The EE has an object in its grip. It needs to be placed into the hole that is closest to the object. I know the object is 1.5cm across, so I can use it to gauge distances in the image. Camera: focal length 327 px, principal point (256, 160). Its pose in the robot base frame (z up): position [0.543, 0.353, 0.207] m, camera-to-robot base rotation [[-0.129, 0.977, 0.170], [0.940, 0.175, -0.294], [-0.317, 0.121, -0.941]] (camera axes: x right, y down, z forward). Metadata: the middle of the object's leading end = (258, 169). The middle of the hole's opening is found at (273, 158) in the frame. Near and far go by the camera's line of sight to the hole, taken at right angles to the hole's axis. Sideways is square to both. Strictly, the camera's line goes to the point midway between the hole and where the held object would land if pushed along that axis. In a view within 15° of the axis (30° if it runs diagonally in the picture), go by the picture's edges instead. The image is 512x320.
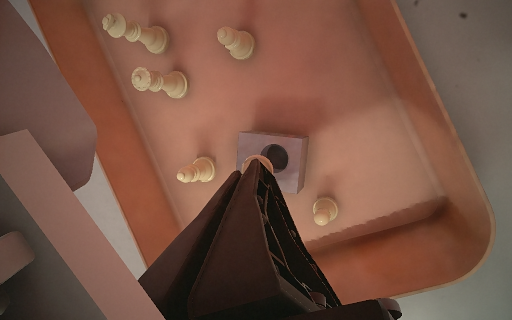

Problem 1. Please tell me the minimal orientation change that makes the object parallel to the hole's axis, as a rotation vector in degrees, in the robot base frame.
[6, -12, 0]

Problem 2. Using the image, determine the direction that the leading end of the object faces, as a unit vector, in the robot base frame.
[-0.20, -0.11, -0.97]

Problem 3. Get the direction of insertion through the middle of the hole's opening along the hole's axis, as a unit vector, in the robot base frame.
[0.00, 0.00, -1.00]
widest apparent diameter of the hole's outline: 30 px
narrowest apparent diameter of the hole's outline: 28 px
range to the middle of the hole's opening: 18.7 cm
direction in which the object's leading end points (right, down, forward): [0.23, -0.33, 0.91]
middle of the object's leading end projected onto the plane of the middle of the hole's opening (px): (275, 161)
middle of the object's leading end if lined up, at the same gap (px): (256, 166)
